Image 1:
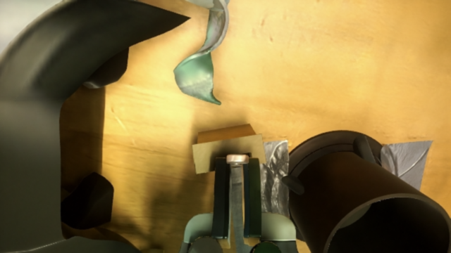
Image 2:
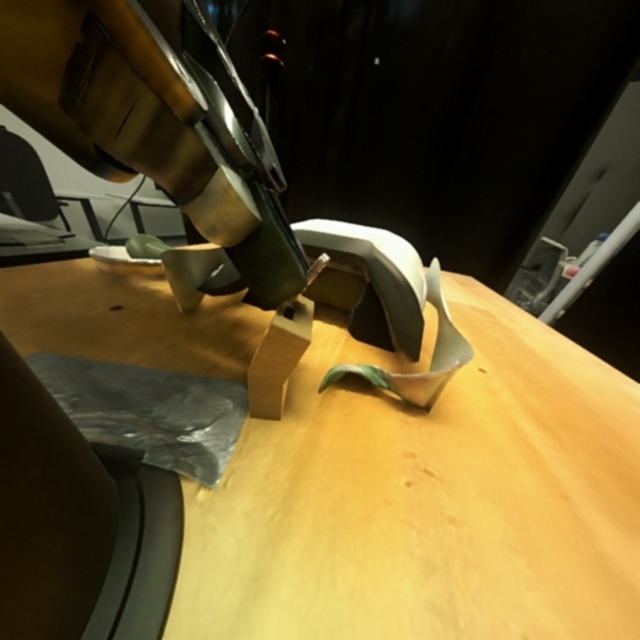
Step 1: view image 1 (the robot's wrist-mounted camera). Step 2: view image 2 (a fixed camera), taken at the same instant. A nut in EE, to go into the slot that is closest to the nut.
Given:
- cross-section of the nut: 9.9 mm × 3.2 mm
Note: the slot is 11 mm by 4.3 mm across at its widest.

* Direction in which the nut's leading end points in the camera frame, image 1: [0.02, 0.24, 0.97]
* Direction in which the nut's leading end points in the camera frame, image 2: [-0.64, 0.67, 0.37]
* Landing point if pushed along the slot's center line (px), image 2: (286, 307)
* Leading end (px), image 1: (236, 163)
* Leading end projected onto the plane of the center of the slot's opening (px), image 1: (236, 162)
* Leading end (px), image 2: (289, 300)
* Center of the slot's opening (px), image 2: (289, 313)
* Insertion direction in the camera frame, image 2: [-0.50, 0.77, 0.40]
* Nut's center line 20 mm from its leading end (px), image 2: (320, 264)

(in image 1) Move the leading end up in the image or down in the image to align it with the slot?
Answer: Up

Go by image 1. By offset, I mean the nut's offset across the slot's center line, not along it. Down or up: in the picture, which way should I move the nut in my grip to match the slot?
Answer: up
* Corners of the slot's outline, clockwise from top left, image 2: (286, 305), (295, 309), (292, 321), (282, 316)

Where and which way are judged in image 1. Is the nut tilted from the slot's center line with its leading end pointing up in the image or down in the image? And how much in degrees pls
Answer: Down, 10°

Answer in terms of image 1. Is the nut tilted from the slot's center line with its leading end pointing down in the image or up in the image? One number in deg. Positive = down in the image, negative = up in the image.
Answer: 10
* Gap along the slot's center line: 3.5 mm
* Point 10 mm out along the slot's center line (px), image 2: (300, 293)

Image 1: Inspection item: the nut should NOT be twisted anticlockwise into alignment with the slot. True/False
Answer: False

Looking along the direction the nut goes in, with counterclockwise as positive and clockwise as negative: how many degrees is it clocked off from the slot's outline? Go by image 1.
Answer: -10°
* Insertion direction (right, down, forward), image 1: [0.02, 0.06, 1.00]
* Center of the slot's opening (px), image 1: (241, 157)
